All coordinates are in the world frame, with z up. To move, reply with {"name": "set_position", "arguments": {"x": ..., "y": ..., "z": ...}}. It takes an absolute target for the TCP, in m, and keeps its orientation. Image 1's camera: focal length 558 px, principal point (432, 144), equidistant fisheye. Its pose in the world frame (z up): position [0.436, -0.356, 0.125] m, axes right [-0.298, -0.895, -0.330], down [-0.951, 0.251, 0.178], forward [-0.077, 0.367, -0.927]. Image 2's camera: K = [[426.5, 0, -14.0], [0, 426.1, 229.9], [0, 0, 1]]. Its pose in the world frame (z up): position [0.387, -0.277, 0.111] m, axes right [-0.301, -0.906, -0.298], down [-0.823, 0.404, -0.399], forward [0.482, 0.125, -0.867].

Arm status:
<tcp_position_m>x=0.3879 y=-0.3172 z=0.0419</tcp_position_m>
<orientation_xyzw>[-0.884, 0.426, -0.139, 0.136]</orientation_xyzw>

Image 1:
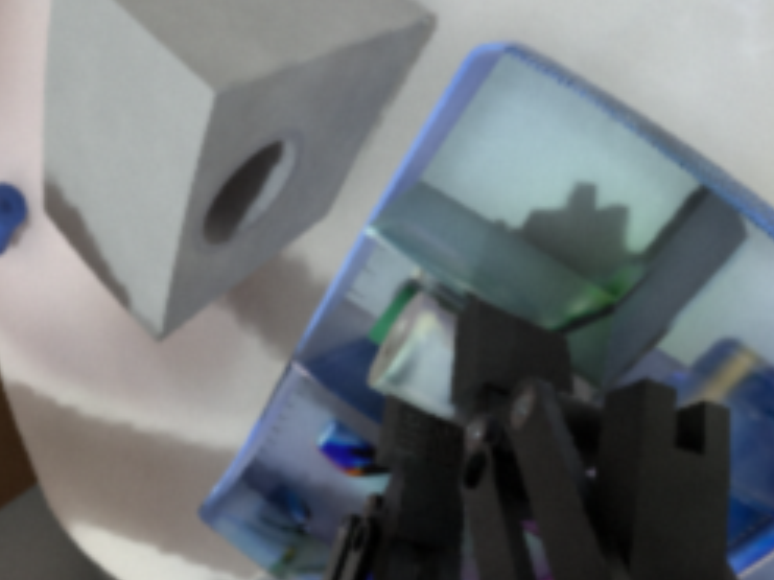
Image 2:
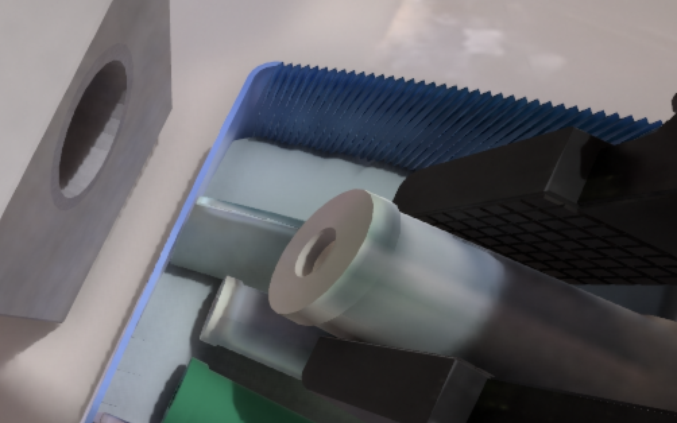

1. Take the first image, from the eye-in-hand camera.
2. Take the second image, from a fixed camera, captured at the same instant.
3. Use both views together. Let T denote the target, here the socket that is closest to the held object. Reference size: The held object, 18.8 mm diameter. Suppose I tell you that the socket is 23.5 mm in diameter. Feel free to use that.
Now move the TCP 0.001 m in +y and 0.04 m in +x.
{"name": "set_position", "arguments": {"x": 0.4279, "y": -0.3162, "z": 0.0419}}

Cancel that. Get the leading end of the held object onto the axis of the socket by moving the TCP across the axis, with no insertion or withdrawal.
{"name": "set_position", "arguments": {"x": 0.3913, "y": -0.3216, "z": 0.0440}}
